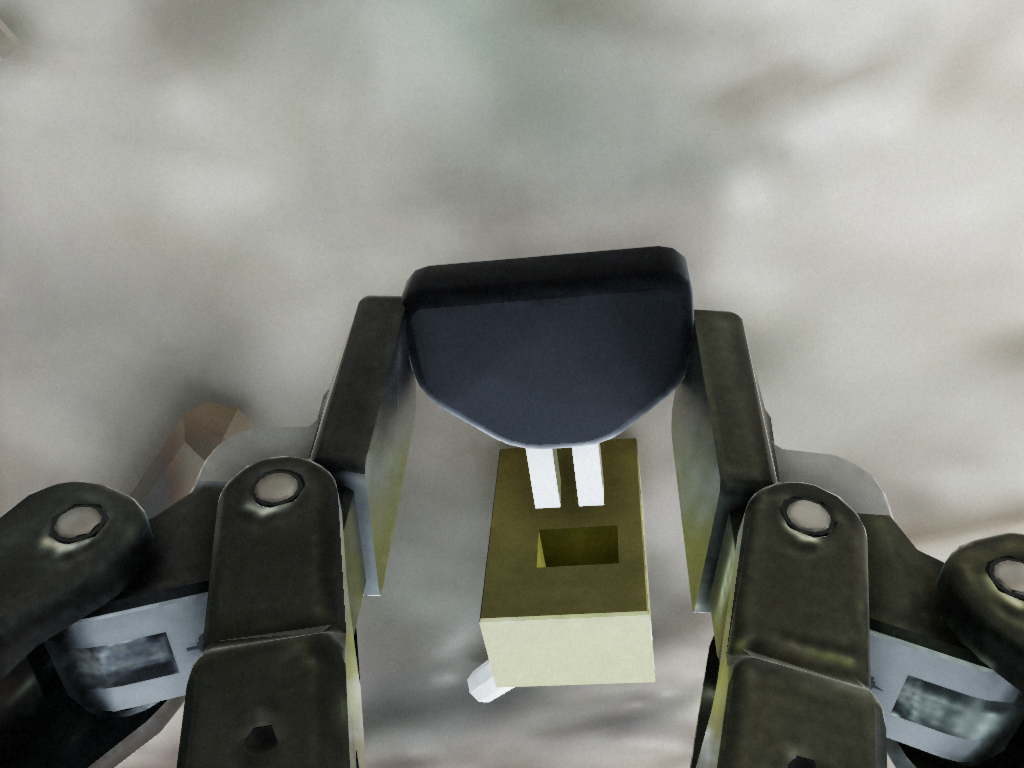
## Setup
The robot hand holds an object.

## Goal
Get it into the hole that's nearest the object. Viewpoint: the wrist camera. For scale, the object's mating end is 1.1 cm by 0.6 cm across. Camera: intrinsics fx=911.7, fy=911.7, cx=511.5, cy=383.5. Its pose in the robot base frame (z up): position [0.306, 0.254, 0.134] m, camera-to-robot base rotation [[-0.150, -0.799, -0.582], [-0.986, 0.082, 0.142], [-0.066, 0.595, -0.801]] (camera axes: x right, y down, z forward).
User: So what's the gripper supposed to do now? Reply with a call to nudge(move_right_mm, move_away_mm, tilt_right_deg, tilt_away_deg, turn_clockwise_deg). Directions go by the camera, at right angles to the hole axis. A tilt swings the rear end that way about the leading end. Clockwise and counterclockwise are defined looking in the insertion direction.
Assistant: nudge(0.0, 0.1, -1, 0, 0)
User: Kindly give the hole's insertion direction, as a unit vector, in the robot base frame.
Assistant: [-1.00, 0.00, 0.00]
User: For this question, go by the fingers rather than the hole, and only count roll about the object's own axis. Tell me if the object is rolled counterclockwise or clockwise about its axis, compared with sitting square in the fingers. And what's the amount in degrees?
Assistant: Clockwise, 1 degree
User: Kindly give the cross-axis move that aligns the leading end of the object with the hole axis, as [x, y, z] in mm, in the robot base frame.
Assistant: [0.0, 0.1, -0.1]
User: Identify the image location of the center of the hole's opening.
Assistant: (577, 546)
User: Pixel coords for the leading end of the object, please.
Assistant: (569, 493)
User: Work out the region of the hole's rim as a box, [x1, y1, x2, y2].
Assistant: [536, 525, 618, 567]
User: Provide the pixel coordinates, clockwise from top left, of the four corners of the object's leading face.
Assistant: (536, 482), (603, 479), (604, 505), (535, 508)
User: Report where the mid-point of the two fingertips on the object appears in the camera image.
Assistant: (545, 351)
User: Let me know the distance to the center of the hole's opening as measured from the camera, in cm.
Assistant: 15.8 cm
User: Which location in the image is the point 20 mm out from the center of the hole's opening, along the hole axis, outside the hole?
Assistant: (563, 457)
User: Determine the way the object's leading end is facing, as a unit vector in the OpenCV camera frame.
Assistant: [0.13, 0.80, 0.59]
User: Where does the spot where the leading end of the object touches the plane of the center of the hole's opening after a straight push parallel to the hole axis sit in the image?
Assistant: (578, 546)
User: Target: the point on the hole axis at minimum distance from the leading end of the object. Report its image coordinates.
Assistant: (569, 493)
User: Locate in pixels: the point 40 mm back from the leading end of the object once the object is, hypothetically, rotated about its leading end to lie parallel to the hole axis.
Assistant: (536, 280)
